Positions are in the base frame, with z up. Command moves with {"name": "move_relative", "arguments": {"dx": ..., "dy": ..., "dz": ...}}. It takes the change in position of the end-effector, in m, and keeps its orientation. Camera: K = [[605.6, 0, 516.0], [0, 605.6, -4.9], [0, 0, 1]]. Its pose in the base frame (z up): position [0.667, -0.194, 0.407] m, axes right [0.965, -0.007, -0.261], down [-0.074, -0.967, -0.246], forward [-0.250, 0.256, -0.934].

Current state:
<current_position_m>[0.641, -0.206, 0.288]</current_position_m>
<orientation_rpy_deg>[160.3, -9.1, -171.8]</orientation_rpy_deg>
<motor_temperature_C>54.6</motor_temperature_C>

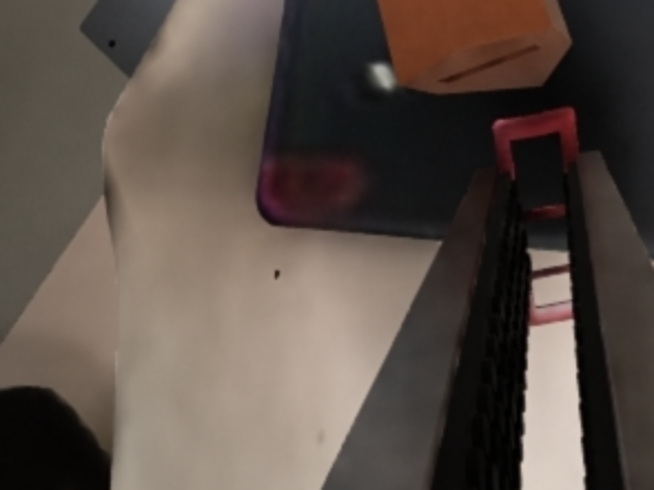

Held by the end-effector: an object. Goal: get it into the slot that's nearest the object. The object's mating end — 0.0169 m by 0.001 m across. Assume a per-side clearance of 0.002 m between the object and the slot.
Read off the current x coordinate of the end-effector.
0.641 m
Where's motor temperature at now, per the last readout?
54.6 C
